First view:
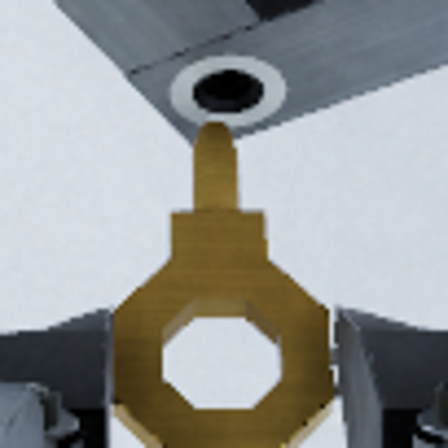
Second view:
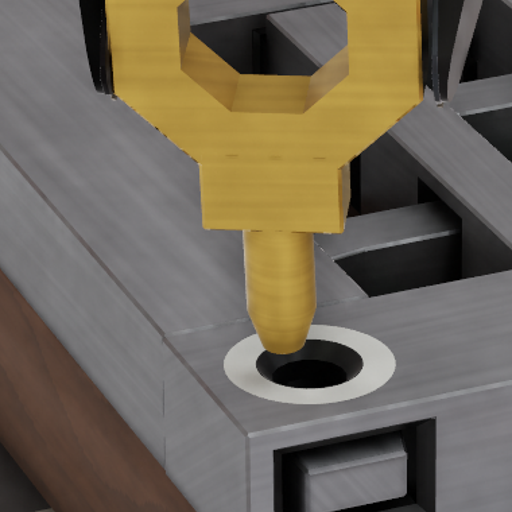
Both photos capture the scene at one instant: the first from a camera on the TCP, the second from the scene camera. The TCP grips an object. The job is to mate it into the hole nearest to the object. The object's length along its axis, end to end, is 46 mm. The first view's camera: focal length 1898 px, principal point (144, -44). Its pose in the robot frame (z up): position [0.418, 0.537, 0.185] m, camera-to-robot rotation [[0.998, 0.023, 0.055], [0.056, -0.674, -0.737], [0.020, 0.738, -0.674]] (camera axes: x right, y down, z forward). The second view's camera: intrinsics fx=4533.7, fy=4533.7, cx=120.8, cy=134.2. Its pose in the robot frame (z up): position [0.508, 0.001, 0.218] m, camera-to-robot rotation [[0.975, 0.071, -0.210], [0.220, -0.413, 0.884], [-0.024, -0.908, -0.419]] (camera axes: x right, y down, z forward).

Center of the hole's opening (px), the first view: (228, 92)
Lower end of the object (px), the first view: (214, 126)
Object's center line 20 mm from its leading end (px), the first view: (218, 267)
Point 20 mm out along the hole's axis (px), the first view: (236, 220)
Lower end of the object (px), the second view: (283, 344)
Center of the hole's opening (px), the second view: (309, 363)
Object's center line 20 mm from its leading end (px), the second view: (273, 149)
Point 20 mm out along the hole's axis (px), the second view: (308, 156)
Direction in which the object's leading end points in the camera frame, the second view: [0.06, 0.84, 0.53]
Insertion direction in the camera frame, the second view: [0.02, 0.91, 0.42]
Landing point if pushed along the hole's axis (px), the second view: (283, 378)
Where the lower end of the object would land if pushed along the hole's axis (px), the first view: (212, 106)

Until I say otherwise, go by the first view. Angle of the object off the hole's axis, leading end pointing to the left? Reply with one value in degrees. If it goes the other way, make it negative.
-1

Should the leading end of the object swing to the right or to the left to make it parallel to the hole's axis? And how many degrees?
1° left

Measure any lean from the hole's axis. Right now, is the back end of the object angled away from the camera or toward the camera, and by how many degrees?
Away from the camera, 8 degrees

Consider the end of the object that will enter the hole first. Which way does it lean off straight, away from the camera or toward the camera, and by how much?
Toward the camera, 8°

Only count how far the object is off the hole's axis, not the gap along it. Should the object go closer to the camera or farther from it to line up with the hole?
Closer

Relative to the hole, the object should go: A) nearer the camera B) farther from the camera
A

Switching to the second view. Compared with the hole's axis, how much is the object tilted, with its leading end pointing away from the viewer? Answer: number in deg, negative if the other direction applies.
8

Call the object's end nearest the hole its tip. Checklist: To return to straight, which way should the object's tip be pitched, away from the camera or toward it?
The tip should be pitched 8° toward the camera.

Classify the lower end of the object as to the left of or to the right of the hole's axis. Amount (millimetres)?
2.2 mm left
